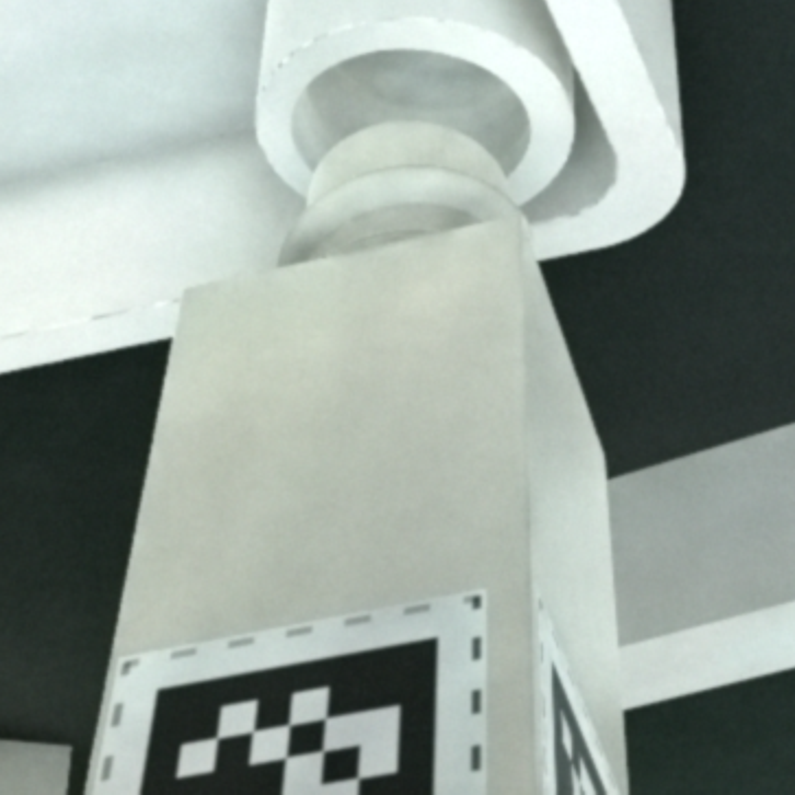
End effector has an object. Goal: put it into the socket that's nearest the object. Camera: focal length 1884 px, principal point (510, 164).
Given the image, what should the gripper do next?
Tilt the object's rear end 12° to the far side, pivoting on its leading end. Then guide it straight in.
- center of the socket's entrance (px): (410, 131)
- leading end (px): (410, 197)
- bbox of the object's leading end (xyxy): [309, 115, 511, 274]
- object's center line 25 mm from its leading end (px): (401, 370)
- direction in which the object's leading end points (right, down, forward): [-0.01, -0.60, 0.80]
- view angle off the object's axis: 38°
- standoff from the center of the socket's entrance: 8.9 mm
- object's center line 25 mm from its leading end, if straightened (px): (401, 409)
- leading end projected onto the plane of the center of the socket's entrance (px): (413, 130)
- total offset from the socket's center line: 0.3 mm
